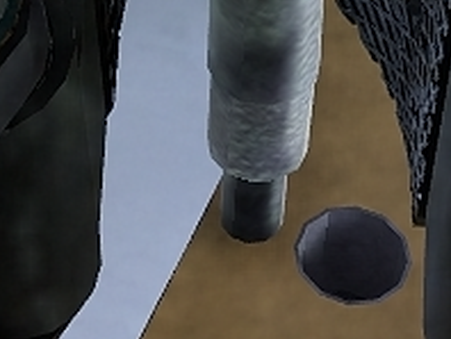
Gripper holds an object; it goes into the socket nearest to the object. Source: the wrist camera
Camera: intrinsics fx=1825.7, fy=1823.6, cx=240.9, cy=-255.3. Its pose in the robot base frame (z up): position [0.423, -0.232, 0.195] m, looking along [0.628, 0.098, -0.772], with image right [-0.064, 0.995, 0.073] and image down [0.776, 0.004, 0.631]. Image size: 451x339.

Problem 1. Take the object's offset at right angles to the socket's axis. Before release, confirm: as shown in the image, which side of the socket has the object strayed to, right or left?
Left
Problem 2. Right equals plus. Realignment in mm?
9.9 mm
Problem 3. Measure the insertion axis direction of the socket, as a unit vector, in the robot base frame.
[1.00, 0.00, 0.00]
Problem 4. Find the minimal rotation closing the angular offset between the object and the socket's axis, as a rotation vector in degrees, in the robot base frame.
[0, 3, -1]
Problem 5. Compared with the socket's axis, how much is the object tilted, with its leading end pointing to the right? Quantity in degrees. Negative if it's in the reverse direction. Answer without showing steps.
+1.3
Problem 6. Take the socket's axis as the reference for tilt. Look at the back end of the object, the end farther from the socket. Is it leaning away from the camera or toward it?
Away
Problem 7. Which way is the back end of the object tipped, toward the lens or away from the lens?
Away from the lens
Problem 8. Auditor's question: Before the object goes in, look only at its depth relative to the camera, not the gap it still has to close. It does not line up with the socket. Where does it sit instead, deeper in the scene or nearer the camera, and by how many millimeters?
Deeper in the scene, 0.9 mm
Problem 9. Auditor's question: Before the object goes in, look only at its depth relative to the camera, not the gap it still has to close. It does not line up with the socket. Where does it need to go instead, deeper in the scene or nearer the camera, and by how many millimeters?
Nearer the camera, 0.9 mm
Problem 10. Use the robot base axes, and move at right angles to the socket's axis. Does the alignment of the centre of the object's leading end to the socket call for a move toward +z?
Yes
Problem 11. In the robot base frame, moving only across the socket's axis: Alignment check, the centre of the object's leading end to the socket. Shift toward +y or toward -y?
+y
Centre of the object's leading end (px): [251, 218]
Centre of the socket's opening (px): [352, 254]
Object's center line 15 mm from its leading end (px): [259, 108]
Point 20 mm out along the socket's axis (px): [376, 117]
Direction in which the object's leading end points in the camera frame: [-0.05, 0.81, 0.59]
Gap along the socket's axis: 1.9 mm
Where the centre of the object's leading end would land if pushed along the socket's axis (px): [249, 230]
